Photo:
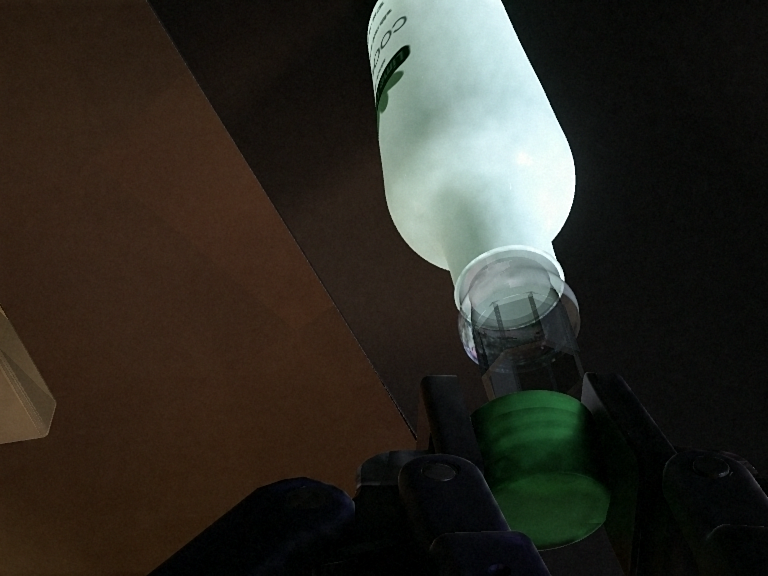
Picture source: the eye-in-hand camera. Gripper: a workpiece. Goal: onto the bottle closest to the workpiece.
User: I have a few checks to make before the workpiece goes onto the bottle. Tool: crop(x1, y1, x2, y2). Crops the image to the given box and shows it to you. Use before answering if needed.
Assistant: crop(310, 246, 640, 576)
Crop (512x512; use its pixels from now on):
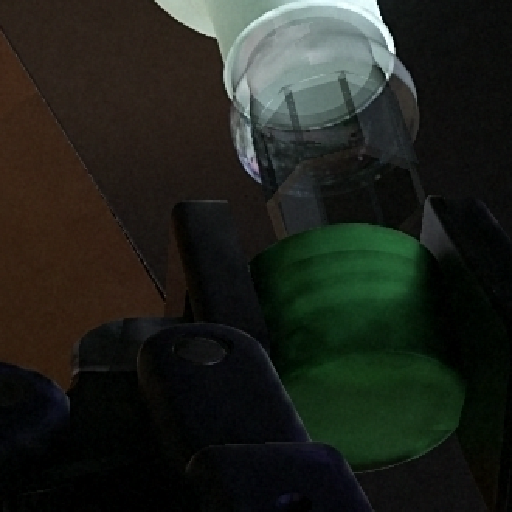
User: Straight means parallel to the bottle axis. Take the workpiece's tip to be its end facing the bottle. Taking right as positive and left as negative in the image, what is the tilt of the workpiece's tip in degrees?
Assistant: 3°
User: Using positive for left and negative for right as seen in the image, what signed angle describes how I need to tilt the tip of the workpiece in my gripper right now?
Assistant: 3°
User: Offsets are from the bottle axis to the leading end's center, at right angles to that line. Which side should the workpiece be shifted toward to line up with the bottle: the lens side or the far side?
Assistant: the far side
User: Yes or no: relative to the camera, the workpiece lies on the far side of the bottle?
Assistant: No
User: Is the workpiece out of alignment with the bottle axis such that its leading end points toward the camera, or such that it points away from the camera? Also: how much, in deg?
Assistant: 3° toward
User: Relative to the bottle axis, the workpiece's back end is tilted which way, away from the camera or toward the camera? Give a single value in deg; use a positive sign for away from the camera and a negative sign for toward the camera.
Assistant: 3
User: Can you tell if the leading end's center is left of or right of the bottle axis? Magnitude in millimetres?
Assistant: 4.2 mm left
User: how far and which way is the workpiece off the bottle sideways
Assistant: 4.2 mm left
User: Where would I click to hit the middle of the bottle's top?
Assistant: (348, 205)
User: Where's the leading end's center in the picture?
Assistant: (334, 288)
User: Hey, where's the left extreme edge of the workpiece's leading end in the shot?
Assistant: (227, 309)
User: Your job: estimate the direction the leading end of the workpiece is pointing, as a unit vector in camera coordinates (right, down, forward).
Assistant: [-0.04, -0.69, 0.72]
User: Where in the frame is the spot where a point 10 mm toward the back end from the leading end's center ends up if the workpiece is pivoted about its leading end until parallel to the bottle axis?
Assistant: (351, 356)
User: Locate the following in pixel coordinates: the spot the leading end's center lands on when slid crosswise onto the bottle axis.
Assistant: (373, 294)
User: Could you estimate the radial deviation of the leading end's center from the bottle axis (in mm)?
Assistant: 5.0
